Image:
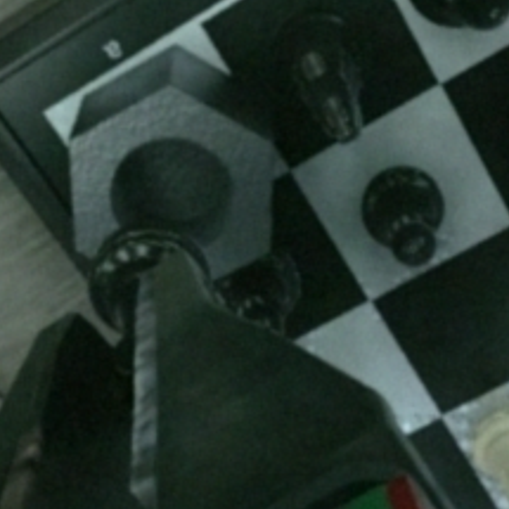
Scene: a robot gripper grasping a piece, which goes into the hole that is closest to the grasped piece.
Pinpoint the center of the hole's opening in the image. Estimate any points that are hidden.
(172, 197)
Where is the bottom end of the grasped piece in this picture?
(150, 271)
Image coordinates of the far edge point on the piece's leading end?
(144, 320)
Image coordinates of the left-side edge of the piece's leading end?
(89, 265)
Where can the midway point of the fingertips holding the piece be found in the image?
(173, 375)
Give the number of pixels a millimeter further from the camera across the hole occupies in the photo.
5.6
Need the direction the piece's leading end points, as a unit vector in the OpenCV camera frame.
[-0.08, -0.63, 0.77]
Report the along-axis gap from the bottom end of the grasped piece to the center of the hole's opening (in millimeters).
34 mm
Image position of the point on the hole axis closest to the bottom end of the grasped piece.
(163, 283)
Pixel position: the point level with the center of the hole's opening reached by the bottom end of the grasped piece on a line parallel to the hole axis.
(161, 186)
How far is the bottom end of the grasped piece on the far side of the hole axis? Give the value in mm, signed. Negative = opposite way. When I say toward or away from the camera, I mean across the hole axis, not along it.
-2
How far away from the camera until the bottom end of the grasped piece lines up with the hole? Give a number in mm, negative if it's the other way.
2
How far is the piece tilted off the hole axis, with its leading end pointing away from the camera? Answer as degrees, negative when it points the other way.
-8
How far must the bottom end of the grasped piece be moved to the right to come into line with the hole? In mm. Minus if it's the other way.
2
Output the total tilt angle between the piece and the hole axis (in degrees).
9°
